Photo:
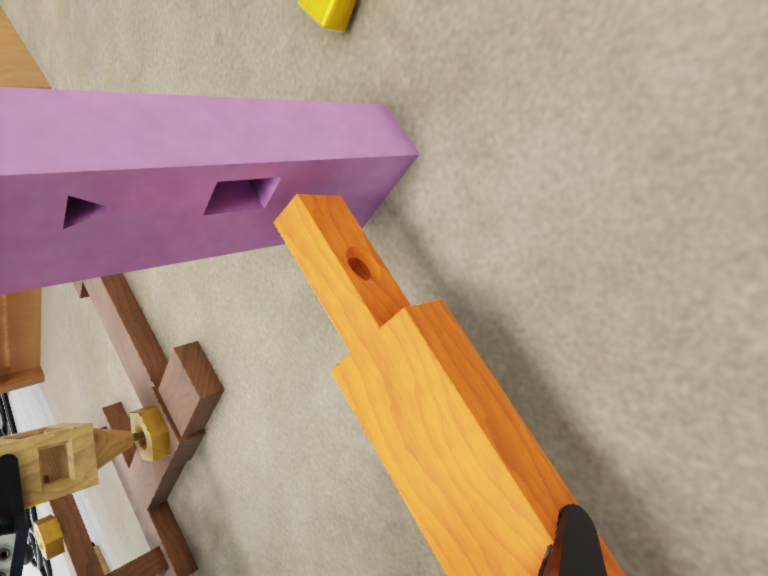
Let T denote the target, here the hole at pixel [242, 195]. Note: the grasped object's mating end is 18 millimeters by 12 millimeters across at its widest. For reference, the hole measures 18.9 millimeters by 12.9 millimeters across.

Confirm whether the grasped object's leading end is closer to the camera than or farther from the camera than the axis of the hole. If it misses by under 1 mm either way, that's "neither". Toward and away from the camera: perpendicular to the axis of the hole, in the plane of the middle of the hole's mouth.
Farther
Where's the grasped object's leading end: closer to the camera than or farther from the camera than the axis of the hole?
Farther
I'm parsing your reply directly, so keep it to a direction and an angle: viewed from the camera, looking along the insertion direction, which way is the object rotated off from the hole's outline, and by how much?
clockwise 11°
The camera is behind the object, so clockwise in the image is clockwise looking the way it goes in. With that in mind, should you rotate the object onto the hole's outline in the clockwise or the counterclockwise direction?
Rotate it in the counterclockwise direction.
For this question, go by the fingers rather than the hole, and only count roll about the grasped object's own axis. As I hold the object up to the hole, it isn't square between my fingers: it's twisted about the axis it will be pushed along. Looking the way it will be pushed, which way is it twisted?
Clockwise
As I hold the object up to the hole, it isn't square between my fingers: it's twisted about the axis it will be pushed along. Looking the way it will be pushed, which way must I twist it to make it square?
Counterclockwise
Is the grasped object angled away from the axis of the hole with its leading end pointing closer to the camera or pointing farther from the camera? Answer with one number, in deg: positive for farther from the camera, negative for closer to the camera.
0
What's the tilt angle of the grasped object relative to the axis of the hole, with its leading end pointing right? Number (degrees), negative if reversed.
-1
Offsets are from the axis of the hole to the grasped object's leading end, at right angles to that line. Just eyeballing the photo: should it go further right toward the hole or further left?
It should go further left.
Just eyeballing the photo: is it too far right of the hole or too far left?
It's too far right.
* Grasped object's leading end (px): [307, 208]
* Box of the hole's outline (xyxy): [202, 177, 281, 215]
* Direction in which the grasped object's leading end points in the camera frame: [-0.52, -0.81, 0.27]
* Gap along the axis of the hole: 7.1 mm
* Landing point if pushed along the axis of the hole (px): [296, 189]
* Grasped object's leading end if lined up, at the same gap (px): [254, 216]
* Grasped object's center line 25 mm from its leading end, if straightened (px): [351, 280]
